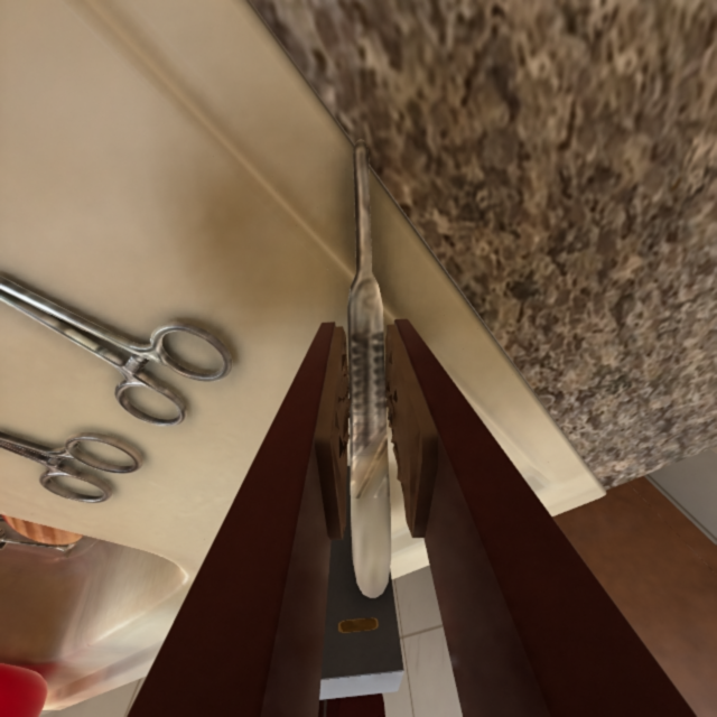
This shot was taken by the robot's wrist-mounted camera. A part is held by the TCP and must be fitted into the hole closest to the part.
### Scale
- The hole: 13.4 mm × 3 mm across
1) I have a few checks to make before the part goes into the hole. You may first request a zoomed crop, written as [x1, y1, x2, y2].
[270, 450, 460, 640]
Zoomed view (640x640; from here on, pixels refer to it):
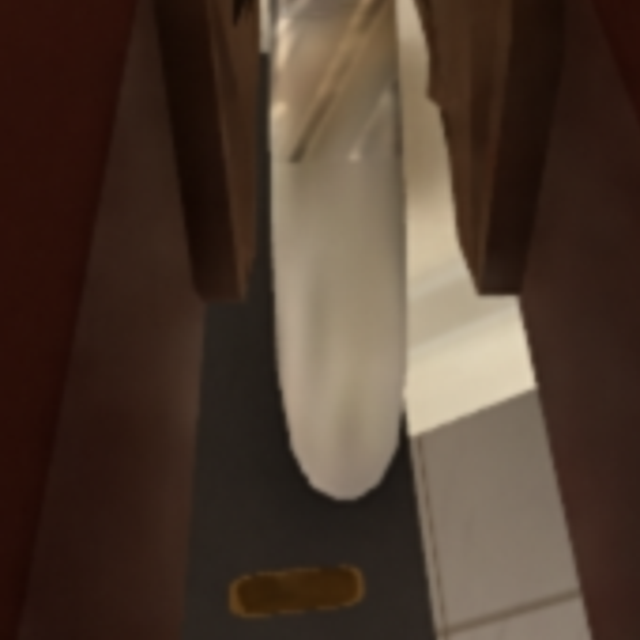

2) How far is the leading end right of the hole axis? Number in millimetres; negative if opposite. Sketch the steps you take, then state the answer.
Leading end at [345, 492], hole at [296, 590]
Gap along the axis ≈ 19.0 mm
Pushed straight in, it lands at [348, 547]
Its miss has a component of 52.5 px right
Scale that way ≈ 8.94 px/mm
Offset = 52.5 / 8.94 = 5.9 mm
So: 5.9

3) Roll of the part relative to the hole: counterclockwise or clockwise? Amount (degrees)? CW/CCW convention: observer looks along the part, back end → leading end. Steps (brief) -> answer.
Across its leading end, its midline runs from [319, 494] to [372, 491]
Matched to the hole, that would run from [319, 495] to [372, 490]
So it's rolled about 1° clockwise
So: 1° clockwise

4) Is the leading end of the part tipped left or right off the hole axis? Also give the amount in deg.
1° left

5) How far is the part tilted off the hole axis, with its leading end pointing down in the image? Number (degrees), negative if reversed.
21

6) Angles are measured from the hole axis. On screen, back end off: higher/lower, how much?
Higher, 21°

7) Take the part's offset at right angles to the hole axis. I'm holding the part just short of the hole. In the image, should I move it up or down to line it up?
down

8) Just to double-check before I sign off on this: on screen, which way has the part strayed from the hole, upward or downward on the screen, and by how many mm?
Upward, 3.4 mm

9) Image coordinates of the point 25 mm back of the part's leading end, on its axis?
[340, 288]

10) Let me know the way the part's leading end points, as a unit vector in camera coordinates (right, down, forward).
[0.03, 0.97, 0.22]

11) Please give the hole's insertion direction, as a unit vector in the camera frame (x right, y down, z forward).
[0.05, 0.83, 0.56]

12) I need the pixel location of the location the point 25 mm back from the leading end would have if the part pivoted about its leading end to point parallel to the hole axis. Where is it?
[341, 397]

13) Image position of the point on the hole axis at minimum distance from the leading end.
[287, 539]
